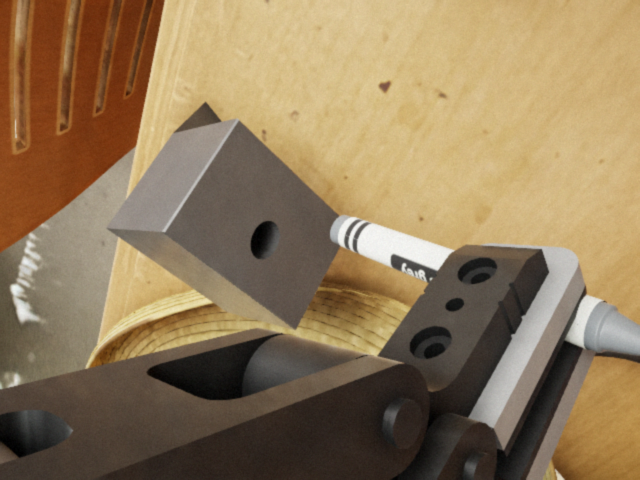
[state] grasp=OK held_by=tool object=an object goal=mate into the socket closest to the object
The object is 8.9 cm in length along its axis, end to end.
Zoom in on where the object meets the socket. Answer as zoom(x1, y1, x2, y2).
zoom(180, 70, 470, 360)
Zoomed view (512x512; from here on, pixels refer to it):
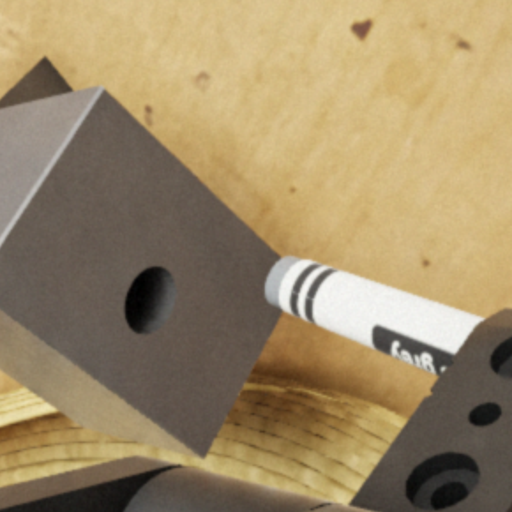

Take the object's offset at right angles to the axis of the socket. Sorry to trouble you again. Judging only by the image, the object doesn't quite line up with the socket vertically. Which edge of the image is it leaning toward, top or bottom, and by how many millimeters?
Top, 4 mm

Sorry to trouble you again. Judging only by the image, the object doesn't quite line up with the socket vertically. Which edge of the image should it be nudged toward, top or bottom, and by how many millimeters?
Bottom, 4 mm

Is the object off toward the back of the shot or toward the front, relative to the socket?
Toward the back

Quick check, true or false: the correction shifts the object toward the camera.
True

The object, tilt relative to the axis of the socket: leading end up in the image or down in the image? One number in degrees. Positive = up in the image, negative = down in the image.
11

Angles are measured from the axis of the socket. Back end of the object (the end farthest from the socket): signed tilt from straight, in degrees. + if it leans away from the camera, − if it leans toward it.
-6°

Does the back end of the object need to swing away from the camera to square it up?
Yes
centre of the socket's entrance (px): (150,300)
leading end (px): (280,279)
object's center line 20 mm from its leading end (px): (360,309)
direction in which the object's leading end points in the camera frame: [-0.53, -0.22, 0.82]
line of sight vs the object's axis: 36 degrees
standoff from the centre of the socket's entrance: 27 mm
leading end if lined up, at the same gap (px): (251,307)
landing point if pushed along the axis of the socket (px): (177,275)
